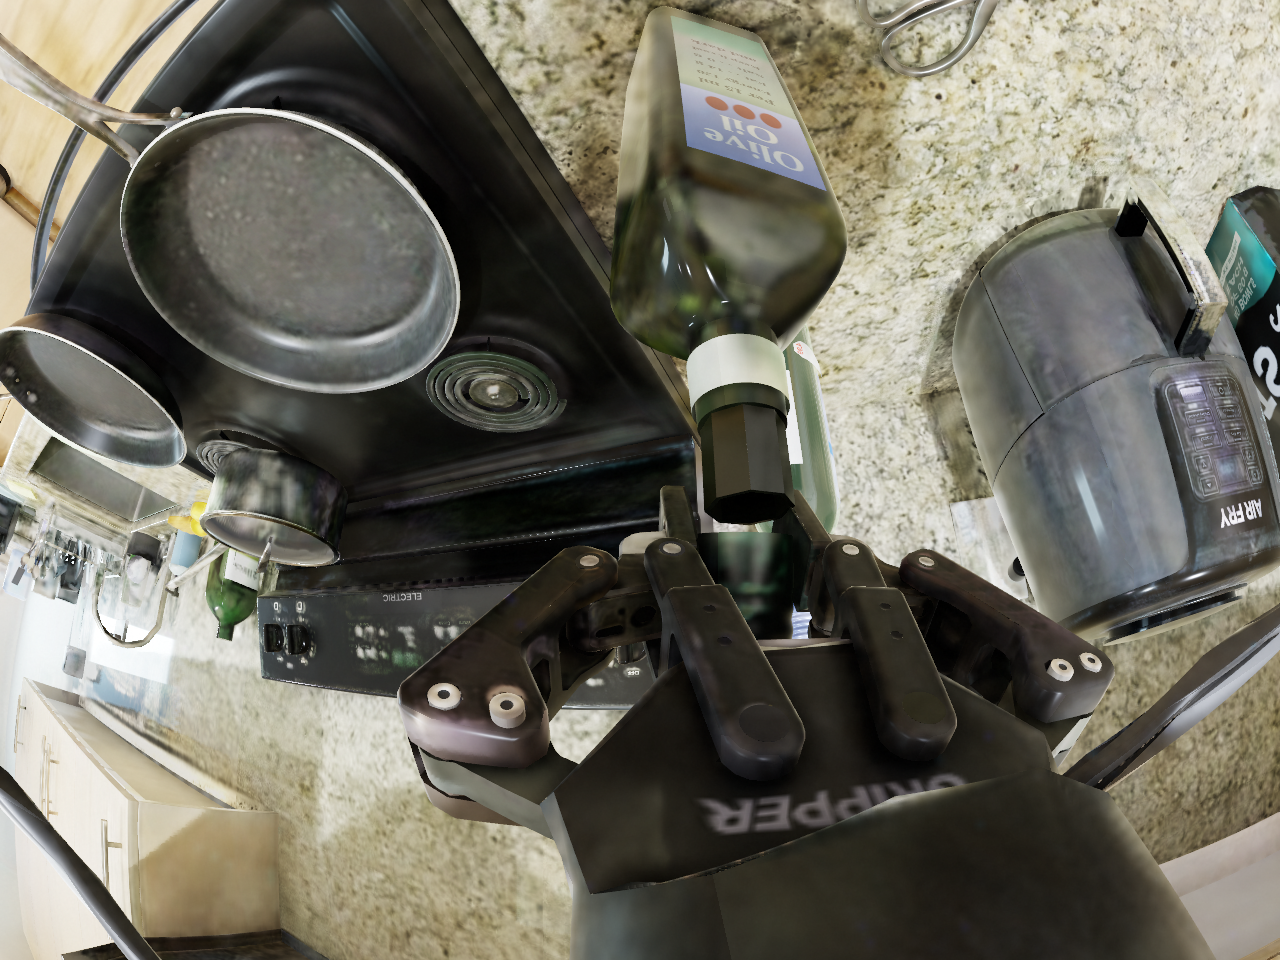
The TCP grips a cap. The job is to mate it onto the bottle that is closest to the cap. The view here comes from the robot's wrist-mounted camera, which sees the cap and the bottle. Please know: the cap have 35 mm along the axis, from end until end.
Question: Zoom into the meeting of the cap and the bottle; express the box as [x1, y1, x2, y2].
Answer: [640, 440, 860, 660]
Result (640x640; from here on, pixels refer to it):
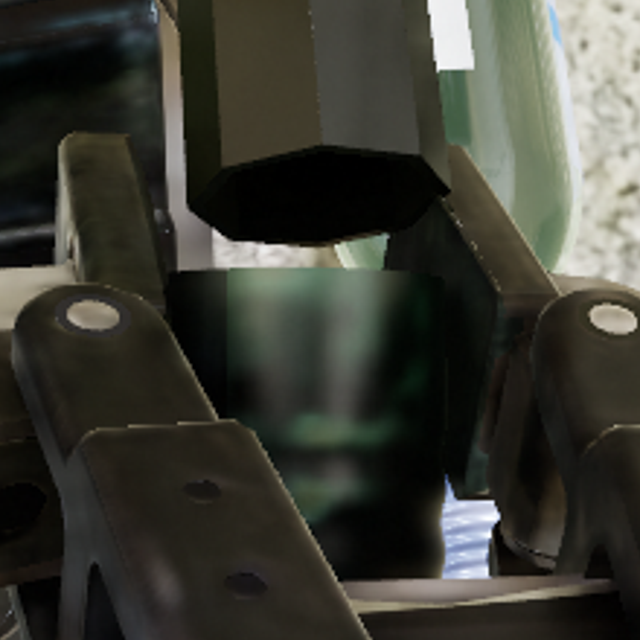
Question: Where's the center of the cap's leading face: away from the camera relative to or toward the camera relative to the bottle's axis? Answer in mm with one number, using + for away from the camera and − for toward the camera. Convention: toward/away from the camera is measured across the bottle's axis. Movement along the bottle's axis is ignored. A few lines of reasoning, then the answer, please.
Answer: Leading end at (287, 283), bottle at (319, 200)
Gap along the axis ≈ 6.8 mm
Pushed straight on, it lands at (283, 217)
Its miss has a component of 14.5 px away from the camera
Scale that way ≈ 3.94 px/mm
Offset = 14.5 / 3.94 = 3.7 mm
Answer: 3.7
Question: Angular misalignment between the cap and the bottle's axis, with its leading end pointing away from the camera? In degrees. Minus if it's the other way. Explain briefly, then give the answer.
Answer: If it were straight, the cap would be seen about 70° from end-on
It's seen about 84° from end-on
Its back end leans 84 - 70 = 14° away from the camera, so its leading end points toward the camera
Answer: -14
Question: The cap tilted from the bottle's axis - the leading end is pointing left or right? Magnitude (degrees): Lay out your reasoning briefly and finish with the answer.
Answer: Leading end at (287, 283)
10 mm back along its center line: (286, 387)
If it were straight, that would be at (293, 382)
The difference has a component of 7.1 px left
At about 10.52 px/mm, that's 7.1 / 10.52 = 0.7 mm
Its back end leans asin(0.7 / 10) = 4° that way, so its leading end points right
Answer: Right, 4°
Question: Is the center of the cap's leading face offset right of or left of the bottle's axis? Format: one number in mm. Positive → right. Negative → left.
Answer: -3.6
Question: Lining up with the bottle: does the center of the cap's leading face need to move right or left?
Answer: Right
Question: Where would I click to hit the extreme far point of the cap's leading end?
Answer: (292, 297)
